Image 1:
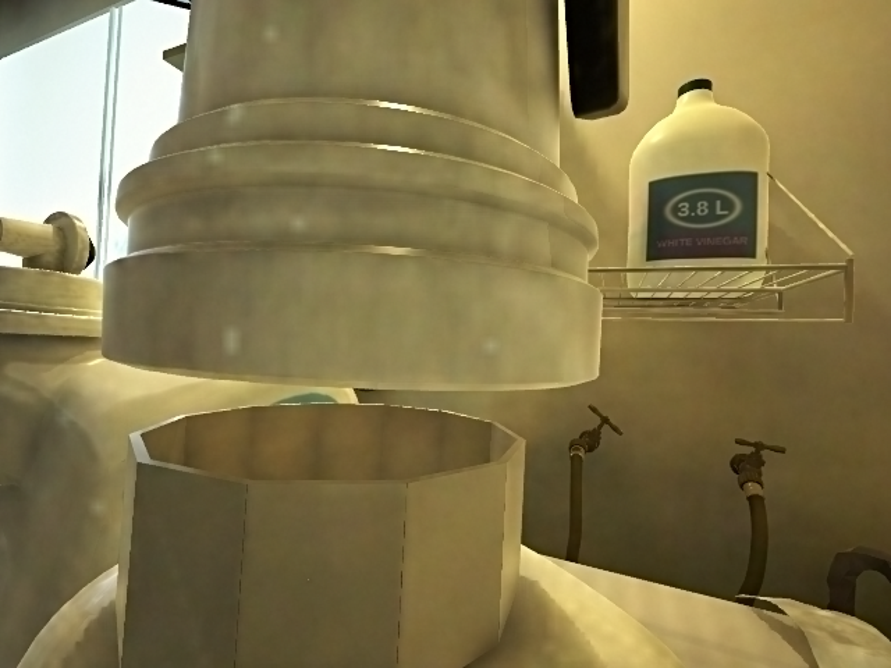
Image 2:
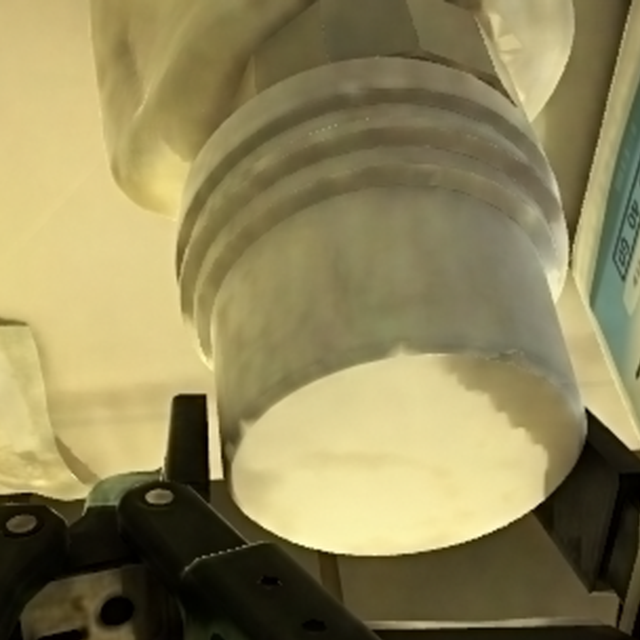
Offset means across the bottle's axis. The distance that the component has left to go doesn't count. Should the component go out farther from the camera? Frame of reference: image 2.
Yes
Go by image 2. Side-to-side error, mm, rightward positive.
-5.4 mm
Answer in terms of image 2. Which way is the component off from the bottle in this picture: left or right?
left
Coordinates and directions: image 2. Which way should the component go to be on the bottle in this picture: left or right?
right
